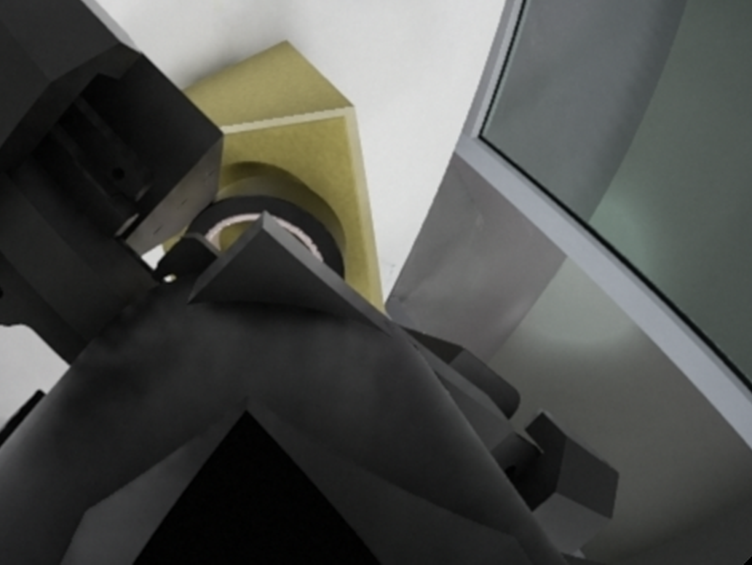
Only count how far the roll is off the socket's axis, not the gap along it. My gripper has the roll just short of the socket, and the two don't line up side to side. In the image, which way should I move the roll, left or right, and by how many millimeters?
Left, 6.7 mm
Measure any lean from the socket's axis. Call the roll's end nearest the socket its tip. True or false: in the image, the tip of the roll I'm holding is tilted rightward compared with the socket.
False
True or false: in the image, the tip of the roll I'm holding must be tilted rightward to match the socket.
True
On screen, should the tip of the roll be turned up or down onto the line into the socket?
down
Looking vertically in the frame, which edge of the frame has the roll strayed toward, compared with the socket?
The bottom edge
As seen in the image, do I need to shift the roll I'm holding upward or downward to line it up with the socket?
upward
